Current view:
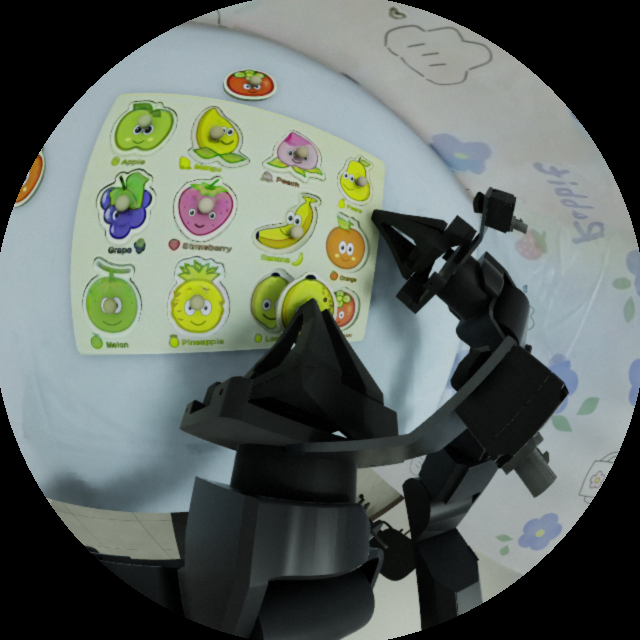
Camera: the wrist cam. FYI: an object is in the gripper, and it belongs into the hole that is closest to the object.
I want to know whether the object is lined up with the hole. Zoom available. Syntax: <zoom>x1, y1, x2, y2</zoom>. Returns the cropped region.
<zoom>240, 230, 370, 360</zoom>
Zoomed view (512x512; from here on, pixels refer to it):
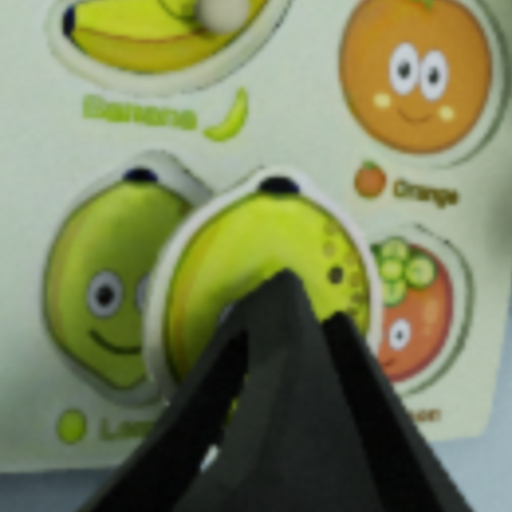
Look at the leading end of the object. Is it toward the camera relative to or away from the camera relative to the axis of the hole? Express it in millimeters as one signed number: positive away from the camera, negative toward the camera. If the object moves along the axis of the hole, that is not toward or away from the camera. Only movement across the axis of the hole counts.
9.0
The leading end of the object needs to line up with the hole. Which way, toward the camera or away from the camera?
toward
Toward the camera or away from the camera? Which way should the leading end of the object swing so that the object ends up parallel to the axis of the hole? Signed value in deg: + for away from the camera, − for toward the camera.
-7
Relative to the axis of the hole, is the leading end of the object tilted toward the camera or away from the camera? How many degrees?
away, 7°
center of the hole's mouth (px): (145, 283)
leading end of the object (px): (263, 318)
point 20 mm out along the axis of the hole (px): (181, 300)
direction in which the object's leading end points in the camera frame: [-0.45, -0.19, 0.87]
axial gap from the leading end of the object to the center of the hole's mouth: 37.7 mm
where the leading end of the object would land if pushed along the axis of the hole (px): (183, 285)
